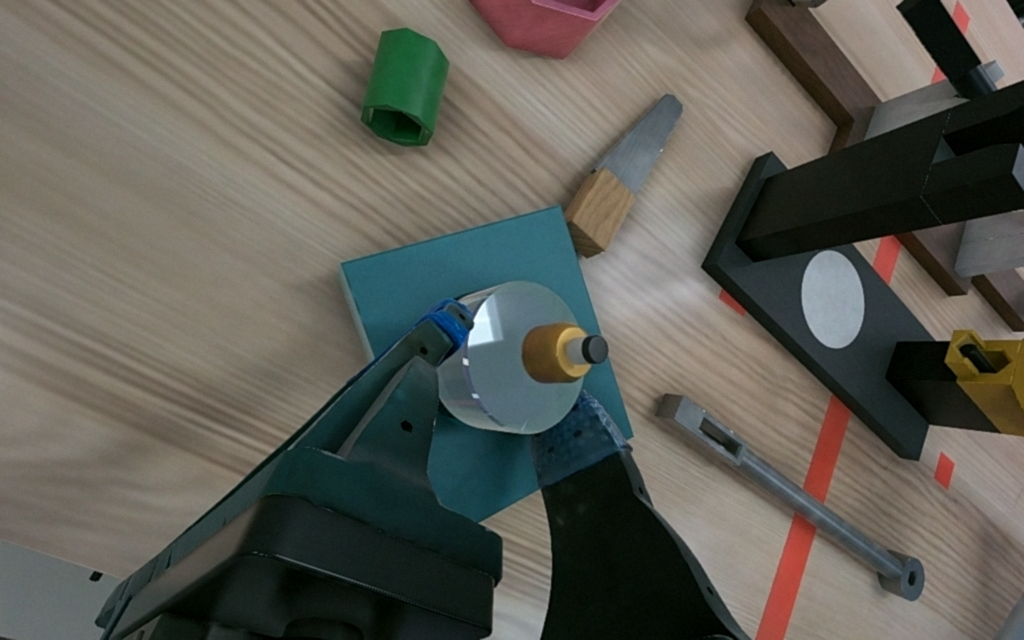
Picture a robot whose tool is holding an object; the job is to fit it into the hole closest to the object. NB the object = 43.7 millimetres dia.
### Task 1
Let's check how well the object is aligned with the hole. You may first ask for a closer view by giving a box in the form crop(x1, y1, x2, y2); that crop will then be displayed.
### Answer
crop(330, 210, 620, 500)
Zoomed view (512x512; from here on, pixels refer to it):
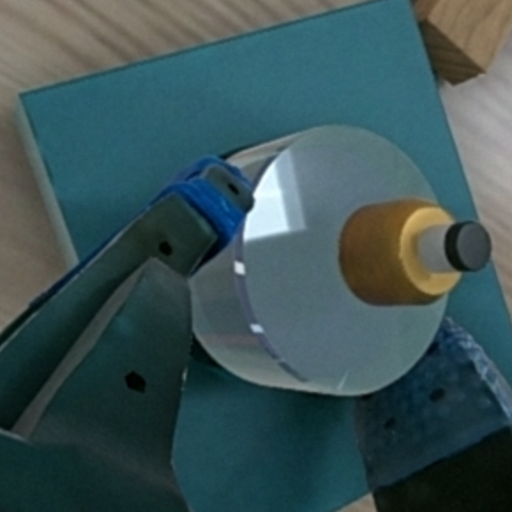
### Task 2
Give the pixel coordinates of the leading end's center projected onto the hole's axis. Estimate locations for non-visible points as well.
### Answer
(282, 263)
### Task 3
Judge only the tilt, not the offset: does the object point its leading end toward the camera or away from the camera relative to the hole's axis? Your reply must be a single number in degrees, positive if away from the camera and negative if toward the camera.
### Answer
-12
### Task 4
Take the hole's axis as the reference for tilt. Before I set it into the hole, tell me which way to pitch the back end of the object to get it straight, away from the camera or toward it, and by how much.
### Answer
Toward the camera by 12°
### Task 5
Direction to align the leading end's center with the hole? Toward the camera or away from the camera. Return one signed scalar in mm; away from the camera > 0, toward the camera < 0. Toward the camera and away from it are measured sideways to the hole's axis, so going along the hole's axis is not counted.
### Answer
0
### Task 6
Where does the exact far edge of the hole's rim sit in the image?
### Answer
(378, 269)
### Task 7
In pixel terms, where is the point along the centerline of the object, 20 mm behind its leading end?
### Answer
(349, 257)
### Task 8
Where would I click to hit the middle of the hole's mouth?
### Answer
(272, 262)
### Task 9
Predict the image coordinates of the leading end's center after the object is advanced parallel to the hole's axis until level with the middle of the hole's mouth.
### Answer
(272, 263)
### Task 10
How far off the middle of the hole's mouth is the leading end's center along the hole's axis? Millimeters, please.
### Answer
5 mm
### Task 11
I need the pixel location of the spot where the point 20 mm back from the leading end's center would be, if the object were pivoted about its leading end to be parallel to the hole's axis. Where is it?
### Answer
(326, 266)
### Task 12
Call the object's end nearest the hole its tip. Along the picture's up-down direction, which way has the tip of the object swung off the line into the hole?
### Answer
Downward
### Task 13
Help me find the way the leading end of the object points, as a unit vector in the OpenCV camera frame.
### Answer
[-0.58, 0.12, 0.80]
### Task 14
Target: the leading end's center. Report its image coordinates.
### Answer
(282, 263)
